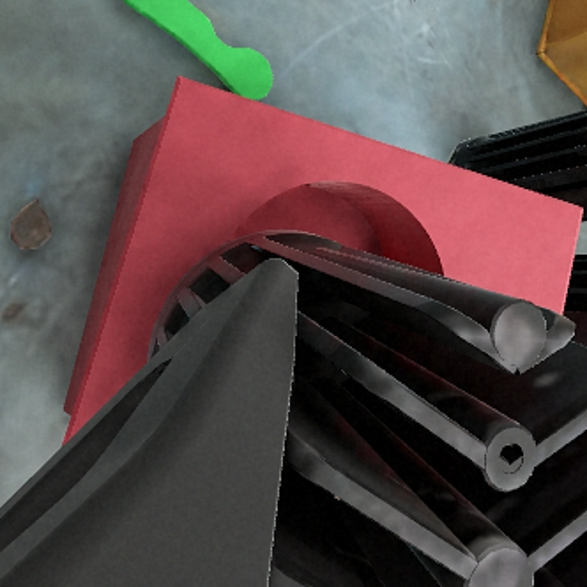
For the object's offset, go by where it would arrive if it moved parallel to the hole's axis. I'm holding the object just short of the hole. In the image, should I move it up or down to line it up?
up

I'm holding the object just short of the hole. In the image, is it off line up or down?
down

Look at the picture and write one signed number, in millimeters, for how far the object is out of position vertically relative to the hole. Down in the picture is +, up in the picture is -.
+8.2 mm

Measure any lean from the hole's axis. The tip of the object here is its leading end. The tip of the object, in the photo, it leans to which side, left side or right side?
left

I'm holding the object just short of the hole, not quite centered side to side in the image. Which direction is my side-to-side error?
Leftward.

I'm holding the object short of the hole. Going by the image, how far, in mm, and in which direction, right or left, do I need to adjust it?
12.9 mm, right
